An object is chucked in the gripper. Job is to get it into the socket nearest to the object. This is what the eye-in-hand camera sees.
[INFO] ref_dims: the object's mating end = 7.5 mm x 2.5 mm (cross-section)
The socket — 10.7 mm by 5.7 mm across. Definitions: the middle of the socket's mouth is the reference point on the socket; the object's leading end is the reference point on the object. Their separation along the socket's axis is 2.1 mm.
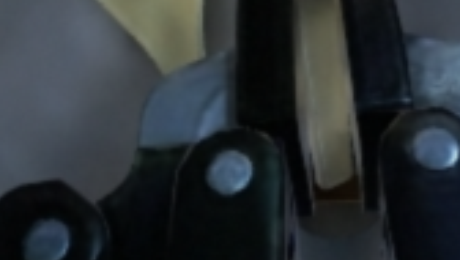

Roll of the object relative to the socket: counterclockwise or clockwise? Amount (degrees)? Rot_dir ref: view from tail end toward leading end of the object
counterclockwise, 26°
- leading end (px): [334, 180]
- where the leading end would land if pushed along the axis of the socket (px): [334, 186]
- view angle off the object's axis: 30°
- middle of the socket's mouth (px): [334, 187]
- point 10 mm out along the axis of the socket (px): [332, 157]
